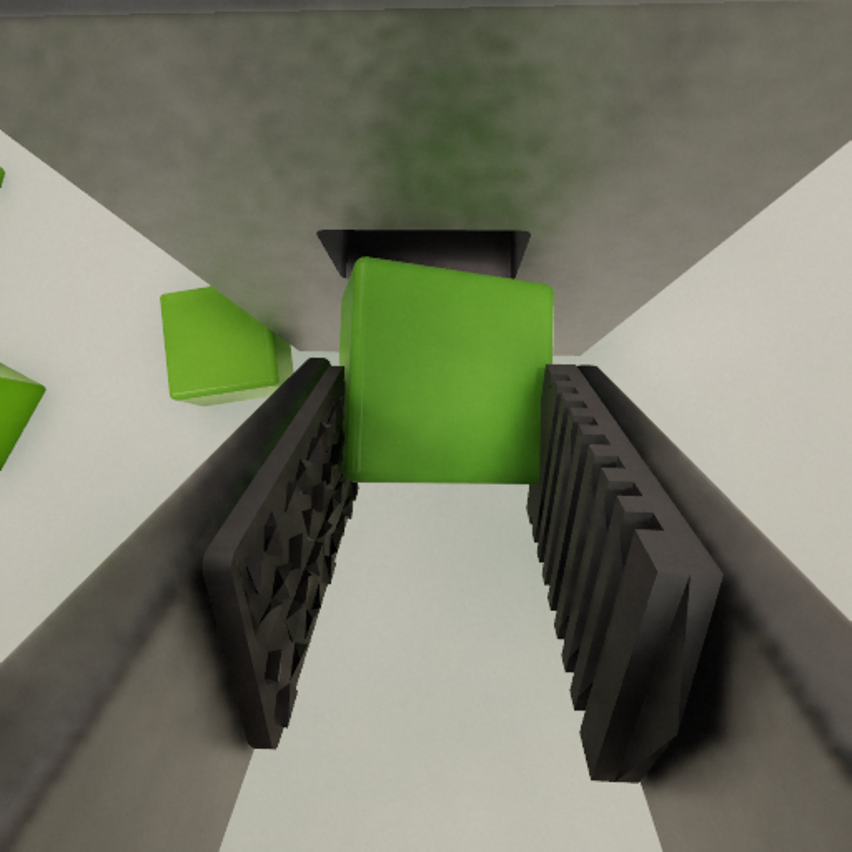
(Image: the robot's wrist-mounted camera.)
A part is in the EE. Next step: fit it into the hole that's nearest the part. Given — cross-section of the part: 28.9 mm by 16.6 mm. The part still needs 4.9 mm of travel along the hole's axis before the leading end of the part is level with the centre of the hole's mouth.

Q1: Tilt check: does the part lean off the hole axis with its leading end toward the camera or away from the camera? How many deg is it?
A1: 1° toward
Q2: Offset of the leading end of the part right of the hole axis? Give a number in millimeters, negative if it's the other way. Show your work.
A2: Leading end at (443, 287), hole at (425, 258)
Gap along the axis ≈ 4.9 mm
Pushed straight in, it lands at (444, 256)
Its miss has a component of 19.4 px right
Scale that way ≈ 6.57 px/mm
Offset = 19.4 / 6.57 = 3.0 mm
=> +3.0
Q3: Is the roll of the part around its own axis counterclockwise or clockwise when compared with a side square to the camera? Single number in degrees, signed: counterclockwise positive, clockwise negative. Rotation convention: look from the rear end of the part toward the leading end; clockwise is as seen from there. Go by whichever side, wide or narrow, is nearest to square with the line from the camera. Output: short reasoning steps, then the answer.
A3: Across its leading end, its midline runs from (347, 274) to (529, 299)
Square to the camera, that would run from (348, 285) to (540, 290)
So it's rolled about 18° clockwise
=> -18
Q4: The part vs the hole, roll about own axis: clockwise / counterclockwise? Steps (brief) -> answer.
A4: Across its leading end, its midline runs from (347, 274) to (529, 299)
Matched to the hole, that would run from (349, 286) to (540, 289)
So it's rolled about 19° clockwise
=> Clockwise
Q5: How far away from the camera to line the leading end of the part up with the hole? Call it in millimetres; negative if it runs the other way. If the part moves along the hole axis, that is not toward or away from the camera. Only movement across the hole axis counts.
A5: +0.7
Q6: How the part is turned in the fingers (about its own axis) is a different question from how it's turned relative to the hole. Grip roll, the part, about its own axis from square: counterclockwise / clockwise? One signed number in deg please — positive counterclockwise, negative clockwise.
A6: -19
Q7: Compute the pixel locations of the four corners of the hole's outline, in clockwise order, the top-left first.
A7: (313, 229), (532, 230), (514, 280), (342, 279)
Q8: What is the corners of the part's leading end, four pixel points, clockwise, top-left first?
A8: (356, 251), (558, 282), (505, 313), (340, 292)
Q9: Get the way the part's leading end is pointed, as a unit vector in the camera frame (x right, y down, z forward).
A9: [0.03, -1.00, 0.05]
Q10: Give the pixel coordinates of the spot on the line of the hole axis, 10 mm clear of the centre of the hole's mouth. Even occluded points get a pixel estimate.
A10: (423, 322)
